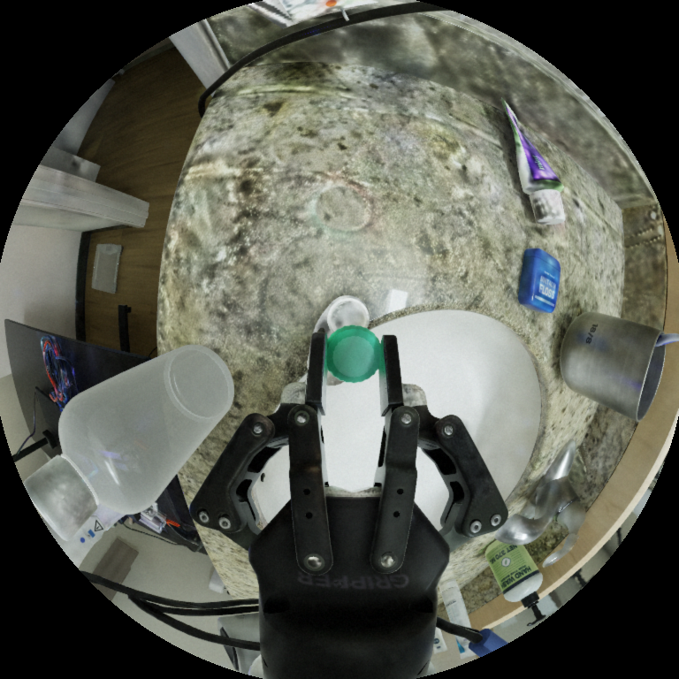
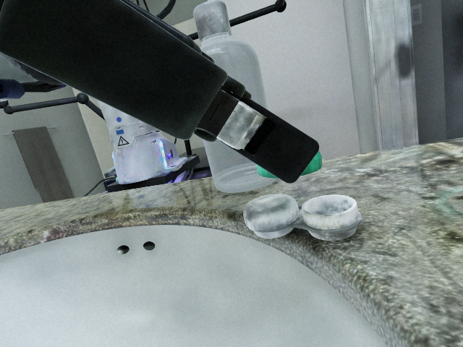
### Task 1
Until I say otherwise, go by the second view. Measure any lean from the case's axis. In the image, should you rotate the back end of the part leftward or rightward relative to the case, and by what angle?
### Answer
Leftward, 3.4°
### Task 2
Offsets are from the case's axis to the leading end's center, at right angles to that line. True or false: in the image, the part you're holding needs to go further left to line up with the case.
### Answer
False
